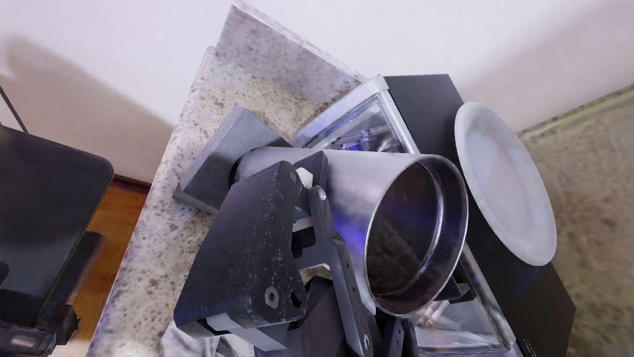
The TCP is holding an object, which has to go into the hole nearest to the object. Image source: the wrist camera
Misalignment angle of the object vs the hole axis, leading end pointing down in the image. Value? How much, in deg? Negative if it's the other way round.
7.0
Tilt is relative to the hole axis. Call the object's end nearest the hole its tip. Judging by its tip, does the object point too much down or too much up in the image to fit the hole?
down
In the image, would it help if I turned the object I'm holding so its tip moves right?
Yes
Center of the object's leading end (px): (267, 179)
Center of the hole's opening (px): (262, 180)
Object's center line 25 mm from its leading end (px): (277, 183)
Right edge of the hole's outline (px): (292, 175)
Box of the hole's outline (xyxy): [228, 147, 292, 211]
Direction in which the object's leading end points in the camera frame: [-0.55, -0.14, 0.82]
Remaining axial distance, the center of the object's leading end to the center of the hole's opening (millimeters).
Can't tell exactly at this size: roughly 0 to 27 mm. A closer look would settle it.
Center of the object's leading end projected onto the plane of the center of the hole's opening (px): (264, 177)
